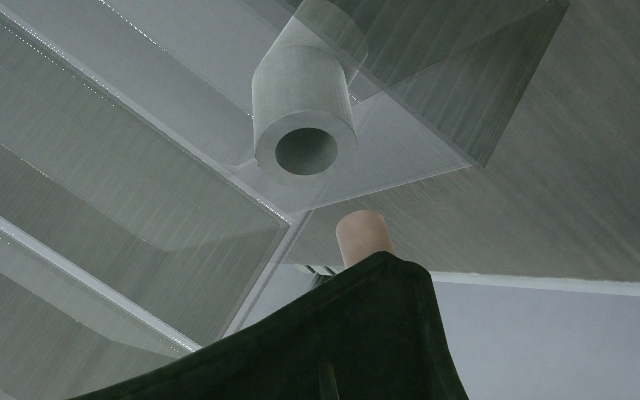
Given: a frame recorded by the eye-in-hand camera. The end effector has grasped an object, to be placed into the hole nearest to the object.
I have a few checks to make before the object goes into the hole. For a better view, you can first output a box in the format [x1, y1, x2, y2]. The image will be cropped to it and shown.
[210, 50, 430, 270]
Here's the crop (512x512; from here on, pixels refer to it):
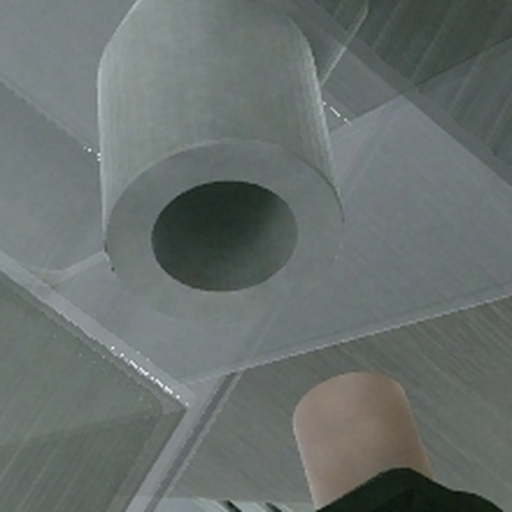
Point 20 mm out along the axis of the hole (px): (239, 359)
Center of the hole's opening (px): (224, 237)
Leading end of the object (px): (349, 411)
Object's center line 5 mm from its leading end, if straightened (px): (355, 447)
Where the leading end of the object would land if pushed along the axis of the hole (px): (317, 233)
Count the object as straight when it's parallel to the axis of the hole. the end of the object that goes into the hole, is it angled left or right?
left
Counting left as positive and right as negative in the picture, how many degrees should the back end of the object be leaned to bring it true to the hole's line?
6°
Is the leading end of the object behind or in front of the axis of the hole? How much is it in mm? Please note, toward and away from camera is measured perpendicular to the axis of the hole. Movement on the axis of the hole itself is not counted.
1.4 mm behind
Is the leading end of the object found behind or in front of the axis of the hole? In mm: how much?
1.4 mm behind
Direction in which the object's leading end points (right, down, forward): [-0.19, -0.72, 0.67]
